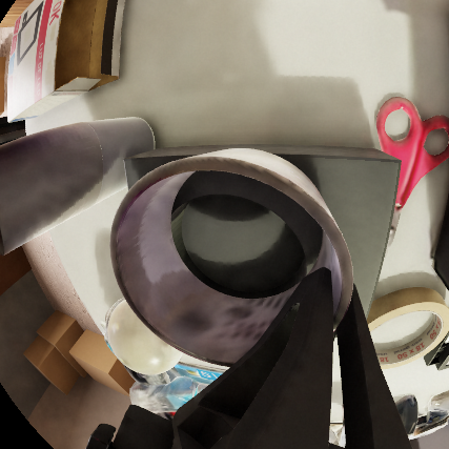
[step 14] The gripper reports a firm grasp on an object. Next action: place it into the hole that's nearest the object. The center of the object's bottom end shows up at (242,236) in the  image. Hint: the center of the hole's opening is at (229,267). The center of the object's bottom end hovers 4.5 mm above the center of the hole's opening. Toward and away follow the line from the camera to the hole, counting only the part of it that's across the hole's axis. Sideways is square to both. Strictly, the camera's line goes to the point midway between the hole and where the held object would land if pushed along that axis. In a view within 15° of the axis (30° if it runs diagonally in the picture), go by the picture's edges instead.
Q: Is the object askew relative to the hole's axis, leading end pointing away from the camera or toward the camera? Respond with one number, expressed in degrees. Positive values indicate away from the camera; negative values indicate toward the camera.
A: 5

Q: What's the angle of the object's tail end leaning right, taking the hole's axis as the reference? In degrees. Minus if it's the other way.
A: 1

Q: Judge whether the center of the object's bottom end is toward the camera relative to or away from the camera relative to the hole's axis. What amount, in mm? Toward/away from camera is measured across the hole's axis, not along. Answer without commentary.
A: toward, 24 mm

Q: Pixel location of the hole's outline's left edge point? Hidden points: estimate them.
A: (163,233)

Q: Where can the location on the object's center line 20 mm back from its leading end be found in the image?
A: (234,257)

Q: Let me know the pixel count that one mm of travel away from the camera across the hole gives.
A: 1.4

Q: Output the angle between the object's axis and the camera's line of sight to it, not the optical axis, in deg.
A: 27°

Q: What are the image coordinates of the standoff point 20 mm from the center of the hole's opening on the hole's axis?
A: (218,292)

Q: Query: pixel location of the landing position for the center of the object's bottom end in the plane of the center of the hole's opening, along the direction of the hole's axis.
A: (245,231)
